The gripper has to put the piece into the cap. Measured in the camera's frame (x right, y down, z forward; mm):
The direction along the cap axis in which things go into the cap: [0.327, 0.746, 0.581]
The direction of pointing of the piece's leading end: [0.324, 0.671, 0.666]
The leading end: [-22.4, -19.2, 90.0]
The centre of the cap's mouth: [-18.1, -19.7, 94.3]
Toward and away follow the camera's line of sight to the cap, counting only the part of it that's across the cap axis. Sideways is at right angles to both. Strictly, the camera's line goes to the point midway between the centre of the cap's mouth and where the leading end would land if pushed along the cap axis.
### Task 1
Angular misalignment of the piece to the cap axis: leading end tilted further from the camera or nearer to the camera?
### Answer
Further
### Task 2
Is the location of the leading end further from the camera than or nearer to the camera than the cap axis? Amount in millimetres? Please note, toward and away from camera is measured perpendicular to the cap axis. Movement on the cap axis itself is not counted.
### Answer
Nearer, 2 mm
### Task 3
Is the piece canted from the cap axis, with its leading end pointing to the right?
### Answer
Yes
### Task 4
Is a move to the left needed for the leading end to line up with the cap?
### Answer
No
